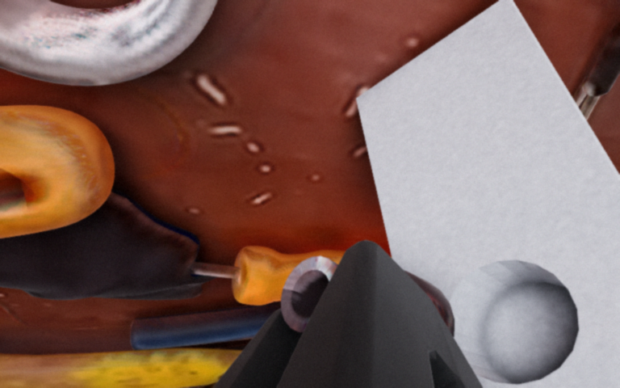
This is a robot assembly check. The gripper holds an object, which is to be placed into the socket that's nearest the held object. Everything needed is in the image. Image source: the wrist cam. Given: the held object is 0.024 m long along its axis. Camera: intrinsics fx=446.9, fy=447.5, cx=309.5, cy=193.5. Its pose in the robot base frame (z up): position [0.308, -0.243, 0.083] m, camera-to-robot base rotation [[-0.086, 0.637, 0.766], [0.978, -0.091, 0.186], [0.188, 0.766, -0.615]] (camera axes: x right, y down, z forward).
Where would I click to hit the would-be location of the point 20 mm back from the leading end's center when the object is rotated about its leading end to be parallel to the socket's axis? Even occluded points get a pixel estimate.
(331, 302)

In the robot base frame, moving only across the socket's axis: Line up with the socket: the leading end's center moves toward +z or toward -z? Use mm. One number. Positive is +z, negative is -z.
3

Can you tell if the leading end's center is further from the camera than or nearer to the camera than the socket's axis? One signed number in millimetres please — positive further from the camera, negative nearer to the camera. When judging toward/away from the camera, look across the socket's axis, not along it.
12

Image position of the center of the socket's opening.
(506, 319)

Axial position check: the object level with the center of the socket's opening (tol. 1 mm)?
no

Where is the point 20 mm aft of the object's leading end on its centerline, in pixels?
(334, 300)

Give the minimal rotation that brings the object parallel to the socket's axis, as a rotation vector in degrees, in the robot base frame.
[0, 0, 1]

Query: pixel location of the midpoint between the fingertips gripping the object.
(349, 302)

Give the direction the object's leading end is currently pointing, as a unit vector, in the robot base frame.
[0.70, 0.72, 0.01]

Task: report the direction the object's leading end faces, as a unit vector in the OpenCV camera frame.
[0.64, 0.38, 0.66]

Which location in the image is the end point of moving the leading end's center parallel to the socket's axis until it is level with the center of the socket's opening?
(422, 332)

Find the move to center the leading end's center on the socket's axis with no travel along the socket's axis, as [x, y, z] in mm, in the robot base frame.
[-9.8, 9.1, 3.4]

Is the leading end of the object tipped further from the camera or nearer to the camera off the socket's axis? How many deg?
further, 1 degree

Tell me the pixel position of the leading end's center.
(409, 328)

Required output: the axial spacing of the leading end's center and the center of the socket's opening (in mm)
4 mm

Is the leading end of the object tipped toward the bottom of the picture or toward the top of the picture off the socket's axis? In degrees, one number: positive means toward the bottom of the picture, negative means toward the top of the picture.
1

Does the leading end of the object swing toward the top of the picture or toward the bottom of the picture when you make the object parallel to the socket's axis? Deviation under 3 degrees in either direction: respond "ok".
ok
